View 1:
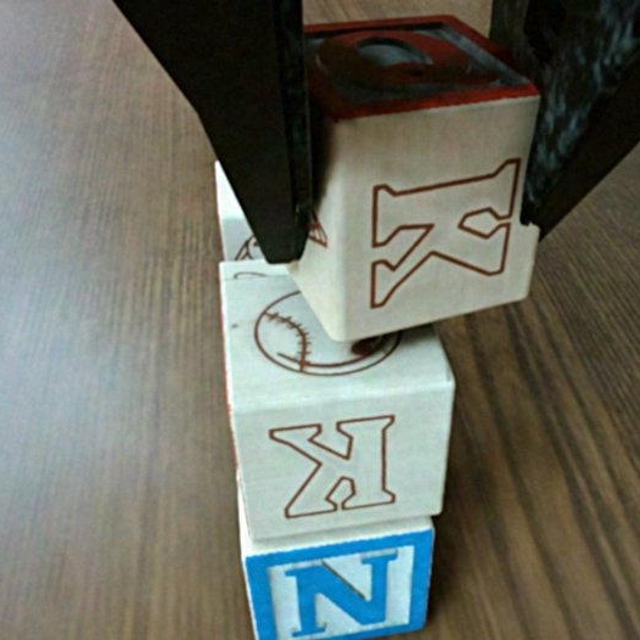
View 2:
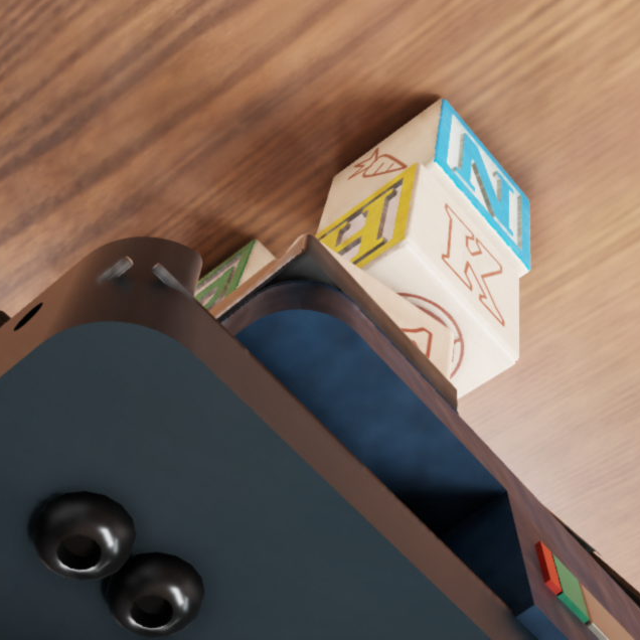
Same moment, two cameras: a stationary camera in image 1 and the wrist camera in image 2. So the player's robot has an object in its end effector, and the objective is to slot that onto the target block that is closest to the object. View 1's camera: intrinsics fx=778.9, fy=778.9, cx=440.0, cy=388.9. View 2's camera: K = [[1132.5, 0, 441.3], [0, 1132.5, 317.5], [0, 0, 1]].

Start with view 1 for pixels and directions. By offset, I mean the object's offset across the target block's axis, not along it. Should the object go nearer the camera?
Yes

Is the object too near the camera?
No

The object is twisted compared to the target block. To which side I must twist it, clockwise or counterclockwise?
Clockwise

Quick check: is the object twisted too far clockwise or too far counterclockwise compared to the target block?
counterclockwise

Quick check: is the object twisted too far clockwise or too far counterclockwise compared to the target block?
counterclockwise

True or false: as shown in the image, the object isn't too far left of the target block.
True

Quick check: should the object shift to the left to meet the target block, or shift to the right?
It should shift to the left.

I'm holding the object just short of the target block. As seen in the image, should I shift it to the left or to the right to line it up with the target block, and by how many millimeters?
To the left, 9.0 mm
